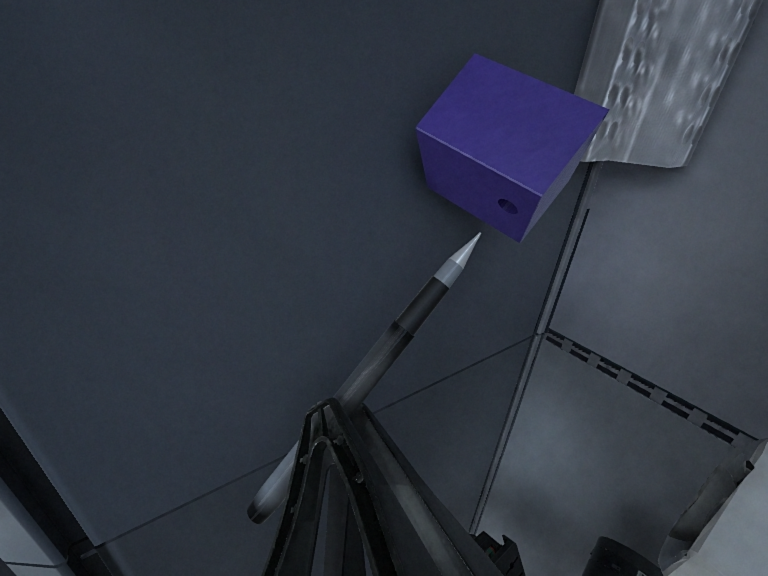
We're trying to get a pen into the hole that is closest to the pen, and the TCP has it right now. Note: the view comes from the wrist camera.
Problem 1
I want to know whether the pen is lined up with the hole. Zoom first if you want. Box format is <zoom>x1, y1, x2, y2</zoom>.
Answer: <zoom>370, 130, 550, 310</zoom>
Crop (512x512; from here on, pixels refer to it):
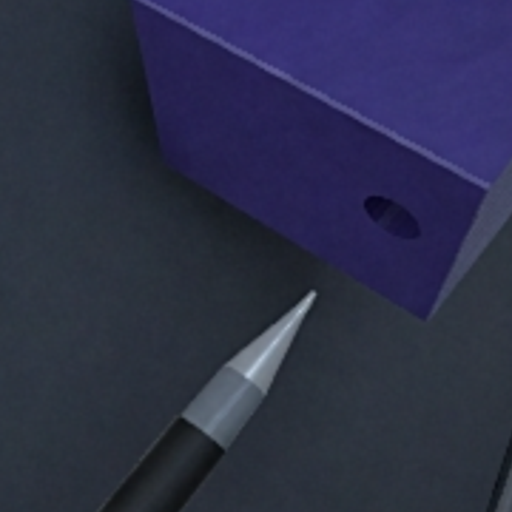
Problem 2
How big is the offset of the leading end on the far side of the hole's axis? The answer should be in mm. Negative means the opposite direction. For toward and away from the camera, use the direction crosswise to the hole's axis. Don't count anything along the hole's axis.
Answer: -6.4
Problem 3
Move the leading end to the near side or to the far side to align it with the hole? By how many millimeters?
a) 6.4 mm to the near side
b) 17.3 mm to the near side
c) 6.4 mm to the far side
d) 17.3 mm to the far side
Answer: c
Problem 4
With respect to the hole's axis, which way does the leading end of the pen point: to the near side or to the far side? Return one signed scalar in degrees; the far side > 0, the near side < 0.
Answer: -2.0
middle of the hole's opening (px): (391, 217)
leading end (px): (314, 292)
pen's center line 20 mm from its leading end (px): (220, 410)
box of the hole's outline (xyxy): [364, 195, 420, 239]
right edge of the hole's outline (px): (418, 236)
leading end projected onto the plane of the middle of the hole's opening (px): (393, 192)
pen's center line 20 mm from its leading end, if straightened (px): (221, 410)
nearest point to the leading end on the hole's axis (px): (316, 313)
